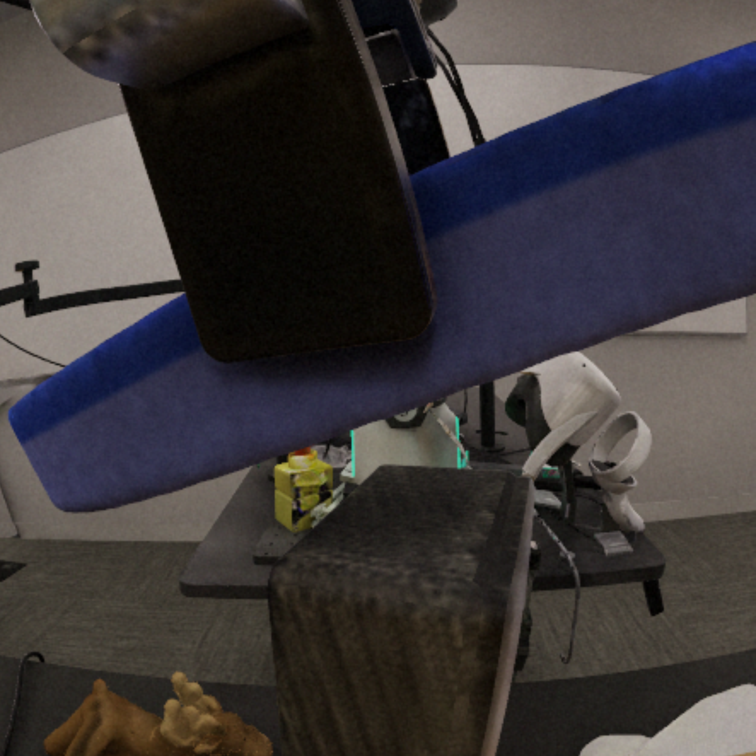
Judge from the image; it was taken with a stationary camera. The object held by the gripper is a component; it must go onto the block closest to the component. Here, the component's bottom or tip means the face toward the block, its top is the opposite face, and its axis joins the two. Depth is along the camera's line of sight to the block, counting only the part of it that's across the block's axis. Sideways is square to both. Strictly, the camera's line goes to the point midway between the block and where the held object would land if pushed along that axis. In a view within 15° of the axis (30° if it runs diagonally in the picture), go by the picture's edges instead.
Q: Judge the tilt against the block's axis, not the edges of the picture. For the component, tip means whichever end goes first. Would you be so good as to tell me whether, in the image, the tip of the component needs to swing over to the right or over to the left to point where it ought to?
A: It needs to swing 19° over to the left.
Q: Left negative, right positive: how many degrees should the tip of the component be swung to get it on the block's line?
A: -19°
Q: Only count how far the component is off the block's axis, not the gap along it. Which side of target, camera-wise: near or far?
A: Far.
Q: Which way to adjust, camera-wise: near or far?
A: Near.
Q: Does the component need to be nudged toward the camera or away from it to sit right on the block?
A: Toward it
